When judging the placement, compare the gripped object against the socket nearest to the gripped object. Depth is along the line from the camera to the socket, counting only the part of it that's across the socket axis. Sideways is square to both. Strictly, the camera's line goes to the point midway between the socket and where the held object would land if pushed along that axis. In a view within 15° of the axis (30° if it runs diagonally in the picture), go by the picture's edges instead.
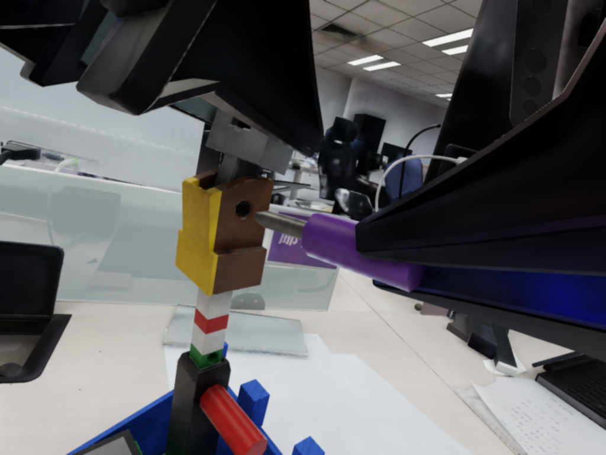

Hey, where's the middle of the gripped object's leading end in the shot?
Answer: [257, 216]
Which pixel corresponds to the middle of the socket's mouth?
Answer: [243, 209]
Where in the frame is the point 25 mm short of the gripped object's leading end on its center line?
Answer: [304, 230]
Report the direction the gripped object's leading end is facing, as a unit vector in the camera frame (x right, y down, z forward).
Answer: [-0.76, -0.23, 0.60]
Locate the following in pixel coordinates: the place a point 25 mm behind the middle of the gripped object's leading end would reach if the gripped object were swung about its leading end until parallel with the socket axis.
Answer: [298, 238]
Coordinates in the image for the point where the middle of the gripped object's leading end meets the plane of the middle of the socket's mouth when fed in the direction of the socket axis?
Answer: [242, 208]
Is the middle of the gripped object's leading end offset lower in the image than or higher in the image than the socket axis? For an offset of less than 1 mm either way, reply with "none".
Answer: none
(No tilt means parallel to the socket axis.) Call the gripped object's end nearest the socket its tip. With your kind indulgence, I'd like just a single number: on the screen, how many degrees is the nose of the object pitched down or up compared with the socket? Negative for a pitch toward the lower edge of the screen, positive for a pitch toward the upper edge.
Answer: -8°
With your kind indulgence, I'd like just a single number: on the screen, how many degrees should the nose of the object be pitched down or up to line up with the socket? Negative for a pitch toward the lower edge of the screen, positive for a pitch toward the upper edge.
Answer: +8°
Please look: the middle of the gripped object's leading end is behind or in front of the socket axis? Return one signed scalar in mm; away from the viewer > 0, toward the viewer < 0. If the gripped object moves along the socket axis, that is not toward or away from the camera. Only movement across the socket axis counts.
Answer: -0.7
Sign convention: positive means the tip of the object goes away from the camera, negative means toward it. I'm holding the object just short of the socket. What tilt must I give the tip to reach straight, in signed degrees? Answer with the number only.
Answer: 3
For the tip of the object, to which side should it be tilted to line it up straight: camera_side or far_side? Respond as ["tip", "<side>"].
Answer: ["tip", "far_side"]
